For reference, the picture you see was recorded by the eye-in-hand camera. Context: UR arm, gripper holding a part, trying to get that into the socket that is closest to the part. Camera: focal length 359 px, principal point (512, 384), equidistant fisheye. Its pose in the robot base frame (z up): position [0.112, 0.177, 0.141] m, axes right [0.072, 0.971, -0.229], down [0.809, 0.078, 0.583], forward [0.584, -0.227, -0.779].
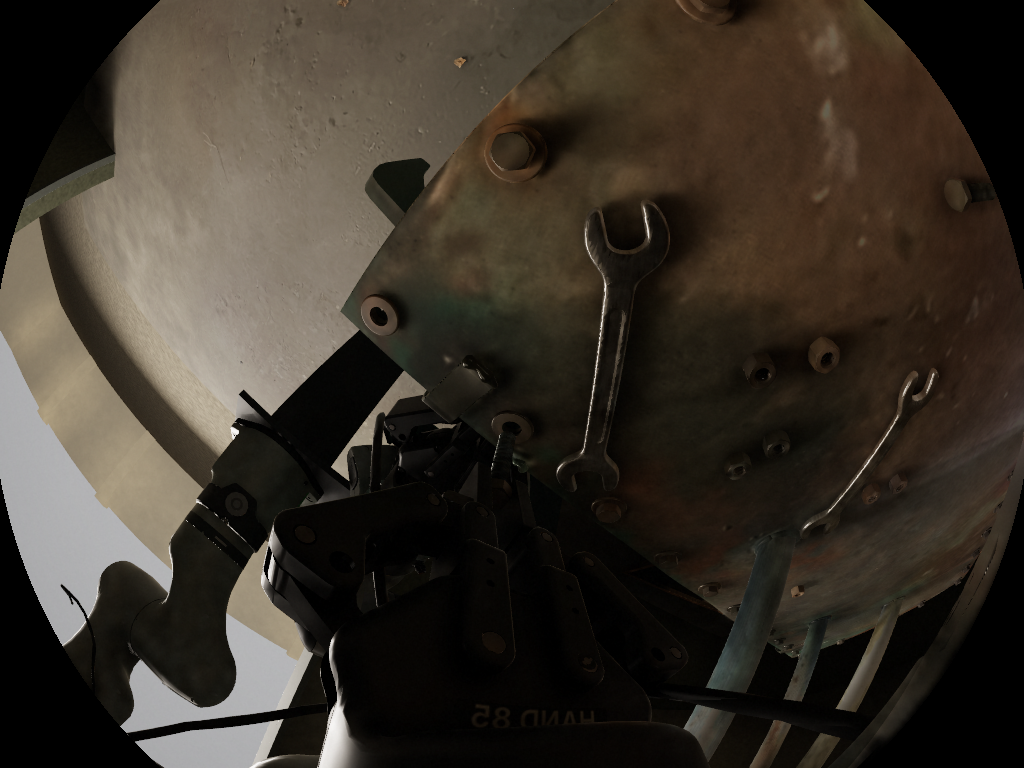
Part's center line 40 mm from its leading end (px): (496, 489)

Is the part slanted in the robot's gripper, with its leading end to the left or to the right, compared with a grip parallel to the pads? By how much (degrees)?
Right, 2°
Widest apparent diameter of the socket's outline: 20 px
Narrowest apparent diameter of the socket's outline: 14 px

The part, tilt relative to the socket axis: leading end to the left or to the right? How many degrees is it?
Left, 4°

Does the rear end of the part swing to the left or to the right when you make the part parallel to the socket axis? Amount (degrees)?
Left, 4°
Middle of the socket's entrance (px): (511, 428)

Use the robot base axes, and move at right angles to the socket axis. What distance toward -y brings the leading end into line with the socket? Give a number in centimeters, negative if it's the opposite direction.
-0.13

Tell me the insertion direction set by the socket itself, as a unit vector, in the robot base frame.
[0.00, 0.00, -1.00]
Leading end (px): (507, 437)

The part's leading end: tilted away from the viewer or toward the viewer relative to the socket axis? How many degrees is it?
Away, 9°

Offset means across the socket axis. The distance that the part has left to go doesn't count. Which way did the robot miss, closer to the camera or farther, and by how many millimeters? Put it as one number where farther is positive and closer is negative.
+2.1 mm

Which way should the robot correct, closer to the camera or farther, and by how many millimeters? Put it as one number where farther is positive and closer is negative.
-2.1 mm

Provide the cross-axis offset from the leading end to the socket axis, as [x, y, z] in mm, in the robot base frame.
[-1.8, 1.3, 0.0]
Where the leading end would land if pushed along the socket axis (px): (509, 431)
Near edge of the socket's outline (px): (514, 422)
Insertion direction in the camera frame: [0.23, -0.58, 0.78]

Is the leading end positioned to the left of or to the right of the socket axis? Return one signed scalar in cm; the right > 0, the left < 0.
-0.07
